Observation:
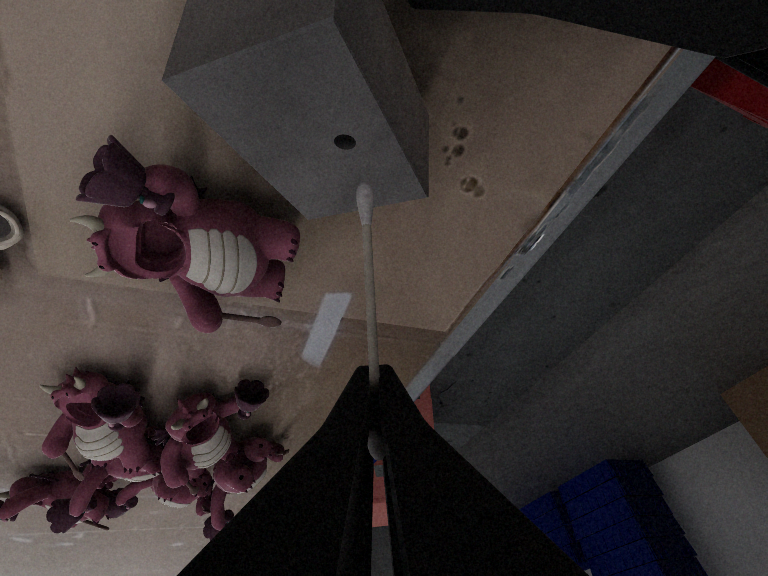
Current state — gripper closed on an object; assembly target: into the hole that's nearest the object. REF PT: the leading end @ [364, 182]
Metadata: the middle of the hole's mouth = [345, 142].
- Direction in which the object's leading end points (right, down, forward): [-0.06, -0.93, 0.35]
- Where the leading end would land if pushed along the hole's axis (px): [366, 153]
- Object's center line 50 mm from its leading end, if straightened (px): [352, 357]

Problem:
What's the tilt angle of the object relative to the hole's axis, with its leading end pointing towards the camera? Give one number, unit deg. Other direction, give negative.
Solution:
1

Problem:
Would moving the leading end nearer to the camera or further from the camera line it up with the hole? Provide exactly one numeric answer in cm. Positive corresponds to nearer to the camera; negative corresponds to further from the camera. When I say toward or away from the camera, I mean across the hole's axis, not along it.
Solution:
0.4

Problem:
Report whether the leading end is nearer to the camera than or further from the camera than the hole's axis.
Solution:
Further

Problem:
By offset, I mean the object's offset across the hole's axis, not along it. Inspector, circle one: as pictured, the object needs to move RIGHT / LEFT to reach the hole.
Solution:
Left

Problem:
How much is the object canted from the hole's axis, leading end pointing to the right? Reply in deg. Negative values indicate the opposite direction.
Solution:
-6

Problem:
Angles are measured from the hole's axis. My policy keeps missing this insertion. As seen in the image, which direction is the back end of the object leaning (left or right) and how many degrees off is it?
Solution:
Right, 6 degrees
